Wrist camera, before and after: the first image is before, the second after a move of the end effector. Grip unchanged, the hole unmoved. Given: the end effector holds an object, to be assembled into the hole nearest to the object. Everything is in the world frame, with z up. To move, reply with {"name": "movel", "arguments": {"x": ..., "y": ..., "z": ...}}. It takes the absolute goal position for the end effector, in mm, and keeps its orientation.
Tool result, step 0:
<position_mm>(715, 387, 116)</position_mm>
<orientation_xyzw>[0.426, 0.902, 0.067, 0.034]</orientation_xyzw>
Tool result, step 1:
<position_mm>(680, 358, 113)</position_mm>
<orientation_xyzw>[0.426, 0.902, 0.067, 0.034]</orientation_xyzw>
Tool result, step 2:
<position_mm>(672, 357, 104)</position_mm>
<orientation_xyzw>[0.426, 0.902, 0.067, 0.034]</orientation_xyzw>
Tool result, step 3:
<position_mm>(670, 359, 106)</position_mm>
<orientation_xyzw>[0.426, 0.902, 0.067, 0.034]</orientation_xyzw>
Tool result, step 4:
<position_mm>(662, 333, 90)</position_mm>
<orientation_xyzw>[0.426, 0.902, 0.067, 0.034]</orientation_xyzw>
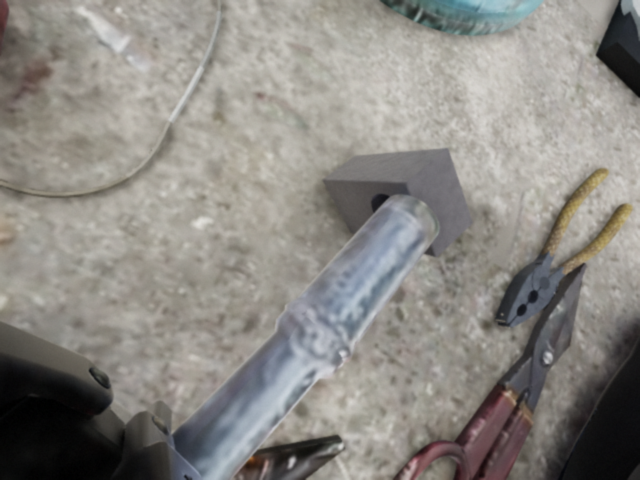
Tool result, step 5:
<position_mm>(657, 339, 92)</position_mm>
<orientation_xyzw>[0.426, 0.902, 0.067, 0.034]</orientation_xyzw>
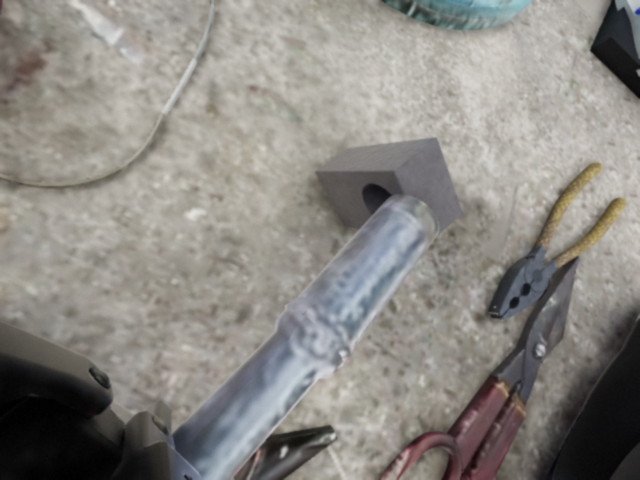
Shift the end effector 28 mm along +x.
{"name": "movel", "arguments": {"x": 685, "y": 339, "z": 92}}
